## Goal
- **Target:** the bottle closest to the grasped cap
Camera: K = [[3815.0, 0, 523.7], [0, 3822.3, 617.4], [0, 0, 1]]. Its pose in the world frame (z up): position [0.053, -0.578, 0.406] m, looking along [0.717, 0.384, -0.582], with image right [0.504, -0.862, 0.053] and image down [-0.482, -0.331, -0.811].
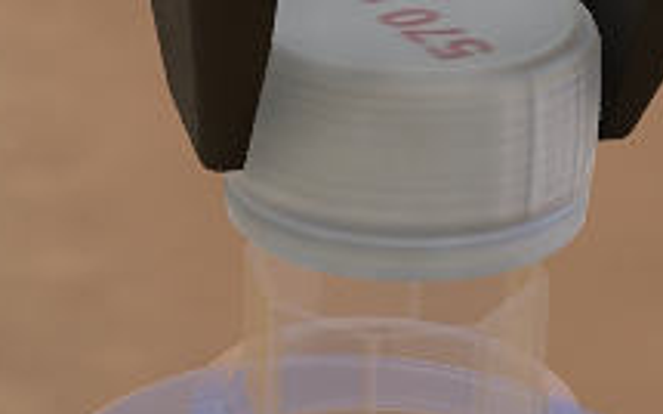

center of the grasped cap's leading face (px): (406, 211)
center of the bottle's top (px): (395, 261)
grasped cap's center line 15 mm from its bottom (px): (409, 50)
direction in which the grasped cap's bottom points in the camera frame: [-0.03, 0.87, 0.48]
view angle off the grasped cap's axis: 67°
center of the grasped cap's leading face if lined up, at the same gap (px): (398, 201)
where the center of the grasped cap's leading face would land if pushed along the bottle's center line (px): (404, 271)
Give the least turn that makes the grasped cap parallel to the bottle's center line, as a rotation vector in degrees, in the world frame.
[4, -5, 0]
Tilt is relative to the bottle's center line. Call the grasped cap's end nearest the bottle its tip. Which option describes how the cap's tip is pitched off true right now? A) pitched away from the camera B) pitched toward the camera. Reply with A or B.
B
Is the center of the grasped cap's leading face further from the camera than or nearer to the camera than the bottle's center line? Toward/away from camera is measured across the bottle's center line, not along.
nearer
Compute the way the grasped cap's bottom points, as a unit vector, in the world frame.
[-0.09, -0.07, -0.99]
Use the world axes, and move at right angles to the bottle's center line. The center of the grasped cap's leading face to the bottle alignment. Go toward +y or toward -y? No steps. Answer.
+y
